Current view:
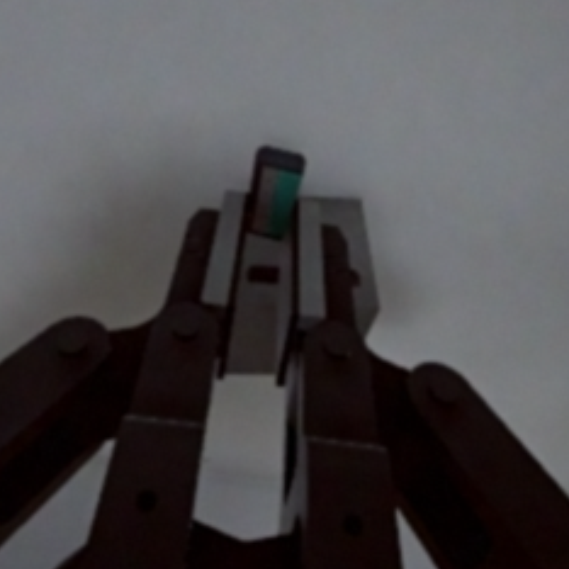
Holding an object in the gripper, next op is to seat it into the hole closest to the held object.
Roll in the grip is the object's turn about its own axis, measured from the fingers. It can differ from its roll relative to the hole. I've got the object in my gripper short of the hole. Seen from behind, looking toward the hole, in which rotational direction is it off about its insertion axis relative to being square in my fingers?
Clockwise
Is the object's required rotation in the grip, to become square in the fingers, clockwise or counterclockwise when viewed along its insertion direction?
Counterclockwise
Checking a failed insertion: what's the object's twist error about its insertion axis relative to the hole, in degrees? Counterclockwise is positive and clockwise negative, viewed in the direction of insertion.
-13.2°
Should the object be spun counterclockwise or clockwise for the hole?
Counterclockwise
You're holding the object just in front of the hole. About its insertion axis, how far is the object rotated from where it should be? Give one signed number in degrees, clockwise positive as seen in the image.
+13.2°
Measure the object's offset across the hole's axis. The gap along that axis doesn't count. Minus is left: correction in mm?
3.0 mm
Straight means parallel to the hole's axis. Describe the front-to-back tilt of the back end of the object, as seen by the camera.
Leaning toward the camera
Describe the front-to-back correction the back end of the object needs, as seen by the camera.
Leaning away from the camera
